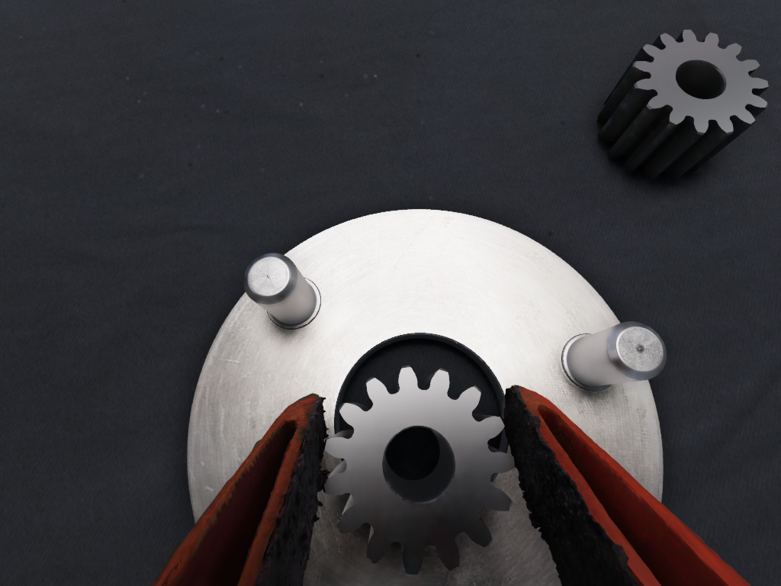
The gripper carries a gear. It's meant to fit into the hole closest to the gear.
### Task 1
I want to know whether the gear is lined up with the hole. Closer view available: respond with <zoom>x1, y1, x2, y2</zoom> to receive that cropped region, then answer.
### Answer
<zoom>190, 196, 580, 586</zoom>
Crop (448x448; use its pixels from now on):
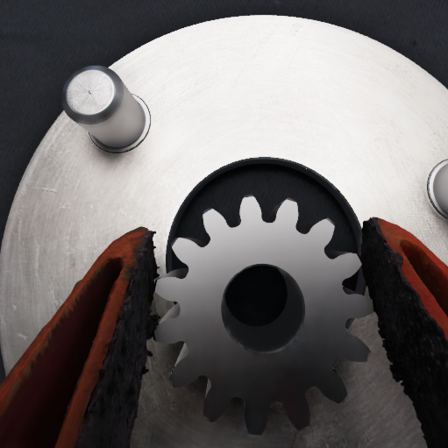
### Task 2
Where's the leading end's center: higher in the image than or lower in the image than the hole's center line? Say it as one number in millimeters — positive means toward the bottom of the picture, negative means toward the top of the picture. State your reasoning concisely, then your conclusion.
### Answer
Leading end at (255, 292), hole at (266, 256)
Gap along the axis ≈ 2.8 mm
Pushed straight in, it lands at (255, 291)
Its miss has a component of 34.6 px toward the bottom of the picture
Scale that way ≈ 4.22 px/mm
Offset = 34.6 / 4.22 = 8.2 mm
Answer: +8.2
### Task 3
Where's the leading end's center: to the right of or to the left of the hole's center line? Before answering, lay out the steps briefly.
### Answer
Leading end at (255, 292), hole at (266, 256)
Gap along the axis ≈ 2.8 mm
Pushed straight in, it lands at (255, 291)
Its miss has a component of 11.6 px to the left
Scale that way ≈ 3.98 px/mm
Offset = 11.6 / 3.98 = 2.9 mm
Answer: left
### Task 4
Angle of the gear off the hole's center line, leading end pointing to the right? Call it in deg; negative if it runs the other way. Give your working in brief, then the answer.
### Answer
Leading end at (255, 292)
20 mm back along its center line: (261, 303)
If it were straight, that would be at (259, 301)
The difference has a component of 1.9 px to the right
At about 4.99 px/mm, that's 1.9 / 4.99 = 0.4 mm
Its rear end leans asin(0.4 / 20) = 1° that way, so its leading end points to the left
Answer: -1
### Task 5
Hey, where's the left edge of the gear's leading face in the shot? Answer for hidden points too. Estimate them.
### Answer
(168, 292)
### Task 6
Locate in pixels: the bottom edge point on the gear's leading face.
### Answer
(257, 391)
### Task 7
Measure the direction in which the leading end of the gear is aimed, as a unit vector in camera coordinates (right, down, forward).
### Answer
[0.00, 0.27, 0.96]
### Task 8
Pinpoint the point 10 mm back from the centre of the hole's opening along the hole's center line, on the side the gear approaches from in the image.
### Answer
(268, 257)
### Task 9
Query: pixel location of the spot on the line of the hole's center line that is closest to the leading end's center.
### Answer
(267, 256)
